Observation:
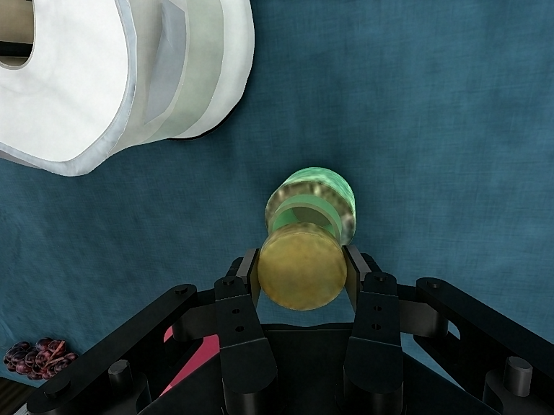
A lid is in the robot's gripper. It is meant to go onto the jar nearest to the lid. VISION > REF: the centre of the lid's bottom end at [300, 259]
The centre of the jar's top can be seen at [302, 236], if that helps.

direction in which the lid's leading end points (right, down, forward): [0.06, -0.33, 0.94]
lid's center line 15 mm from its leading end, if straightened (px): [295, 275]
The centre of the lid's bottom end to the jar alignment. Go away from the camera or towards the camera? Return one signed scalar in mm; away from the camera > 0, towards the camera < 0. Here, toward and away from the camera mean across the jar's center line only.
-10.9
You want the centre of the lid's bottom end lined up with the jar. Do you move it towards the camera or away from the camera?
towards
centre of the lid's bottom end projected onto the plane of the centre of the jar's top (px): [303, 253]
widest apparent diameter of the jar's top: 73 px
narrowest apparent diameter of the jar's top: 62 px
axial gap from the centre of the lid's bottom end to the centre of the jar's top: 7.2 mm
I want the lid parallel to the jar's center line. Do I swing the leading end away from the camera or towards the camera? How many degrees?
towards, 8 deg
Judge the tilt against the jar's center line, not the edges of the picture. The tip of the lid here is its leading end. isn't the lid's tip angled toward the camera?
no
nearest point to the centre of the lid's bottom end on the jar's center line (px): [300, 242]
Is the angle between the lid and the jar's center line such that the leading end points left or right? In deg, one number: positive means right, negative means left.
-11
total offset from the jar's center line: 11.5 mm
